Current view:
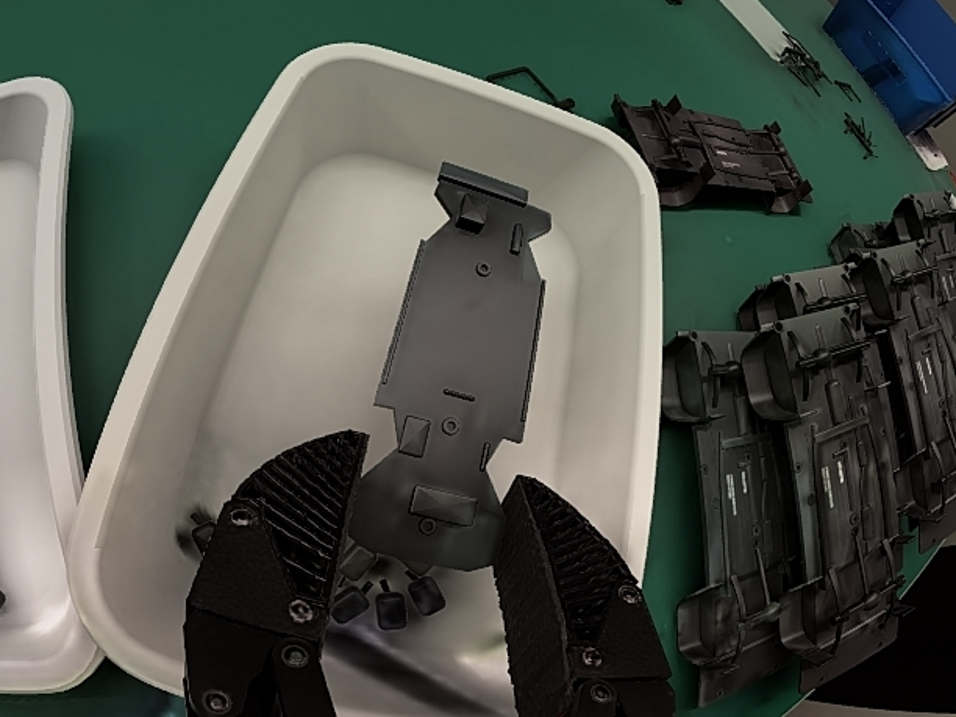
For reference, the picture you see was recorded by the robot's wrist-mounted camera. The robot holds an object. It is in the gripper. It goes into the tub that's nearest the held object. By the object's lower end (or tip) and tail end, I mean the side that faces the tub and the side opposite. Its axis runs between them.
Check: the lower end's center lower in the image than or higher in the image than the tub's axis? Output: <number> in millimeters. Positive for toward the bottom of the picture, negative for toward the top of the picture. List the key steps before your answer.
Lower end at (464, 350), tub at (433, 339)
Gap along the axis ≈ 8.9 mm
Pushed straight in, it lands at (456, 358)
Its miss has a component of 17.7 px toward the bottom of the picture
Scale that way ≈ 2.85 px/mm
Offset = 17.7 / 2.85 = 6.2 mm
Answer: +6.2

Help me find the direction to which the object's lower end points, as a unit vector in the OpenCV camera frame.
[-0.23, 0.44, 0.87]

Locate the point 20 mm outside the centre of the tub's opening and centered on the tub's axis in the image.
(448, 317)

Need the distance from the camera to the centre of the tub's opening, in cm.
17.2 cm

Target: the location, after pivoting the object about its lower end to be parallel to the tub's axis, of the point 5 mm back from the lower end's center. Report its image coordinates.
(468, 345)

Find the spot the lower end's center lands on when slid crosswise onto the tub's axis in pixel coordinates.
(439, 330)
